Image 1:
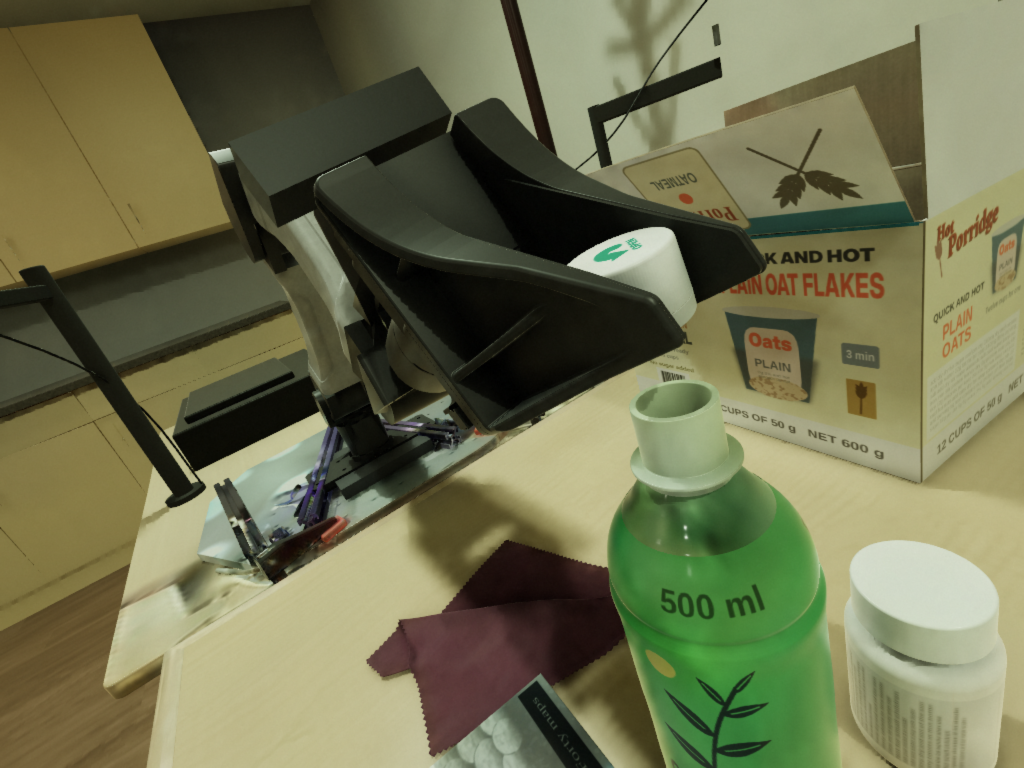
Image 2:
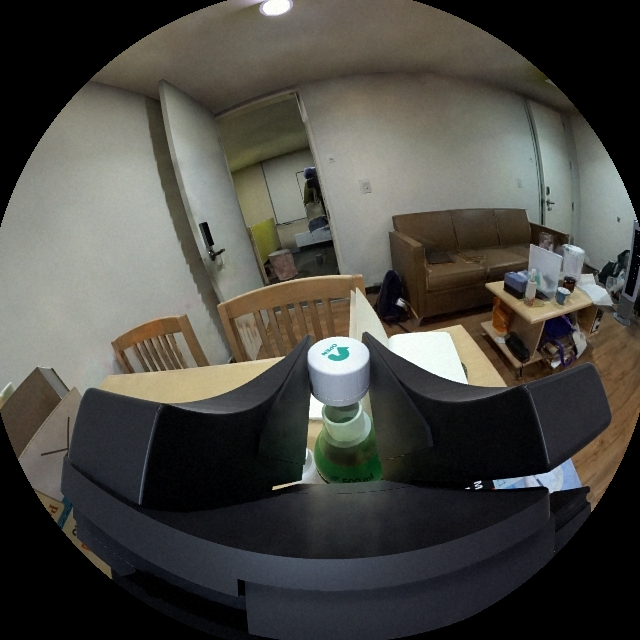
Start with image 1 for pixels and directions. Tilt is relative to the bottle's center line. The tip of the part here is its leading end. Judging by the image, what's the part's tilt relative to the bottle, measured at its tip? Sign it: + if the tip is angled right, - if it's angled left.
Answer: 5°
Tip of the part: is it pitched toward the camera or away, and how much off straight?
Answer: Away, 7°
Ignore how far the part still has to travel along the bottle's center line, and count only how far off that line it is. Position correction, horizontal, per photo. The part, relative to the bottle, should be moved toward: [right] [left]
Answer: Right
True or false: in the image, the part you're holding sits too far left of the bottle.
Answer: True
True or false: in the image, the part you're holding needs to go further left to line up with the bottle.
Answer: False
